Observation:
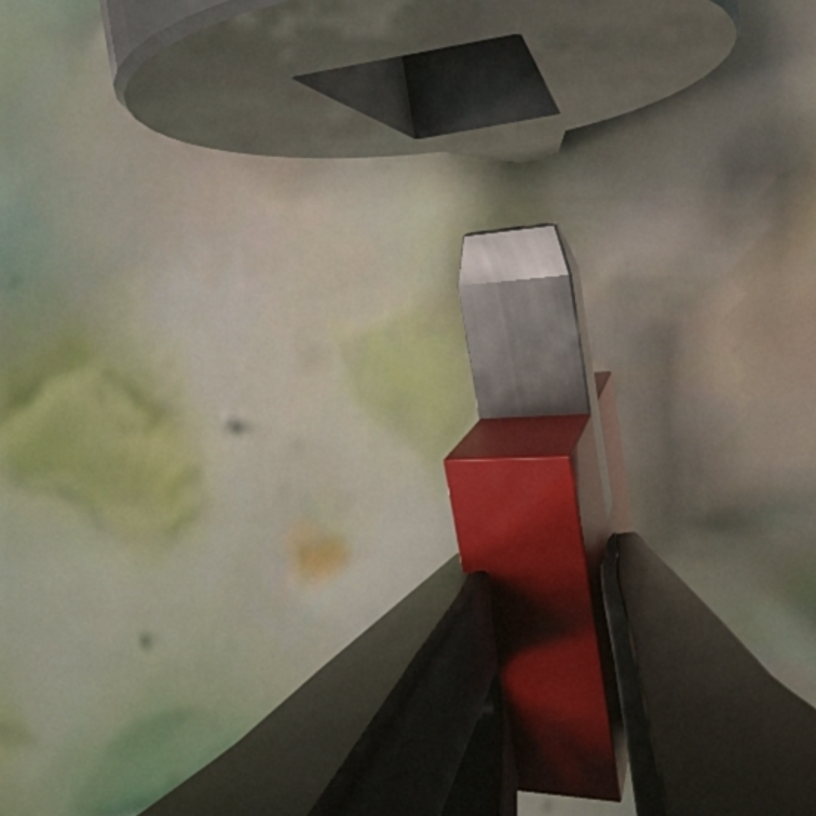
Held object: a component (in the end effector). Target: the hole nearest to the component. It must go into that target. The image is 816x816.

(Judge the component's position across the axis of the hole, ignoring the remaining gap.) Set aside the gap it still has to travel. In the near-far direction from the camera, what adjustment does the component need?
Move it nearer the camera.
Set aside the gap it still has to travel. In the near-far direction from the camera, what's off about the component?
It's too far from the camera.
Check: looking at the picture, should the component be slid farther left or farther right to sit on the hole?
Farther left
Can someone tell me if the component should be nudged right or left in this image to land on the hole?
It should be nudged left.
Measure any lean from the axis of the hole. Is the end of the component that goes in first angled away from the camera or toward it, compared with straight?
toward
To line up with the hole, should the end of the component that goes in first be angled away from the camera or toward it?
away
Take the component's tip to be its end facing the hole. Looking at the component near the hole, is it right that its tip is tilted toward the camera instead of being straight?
Yes
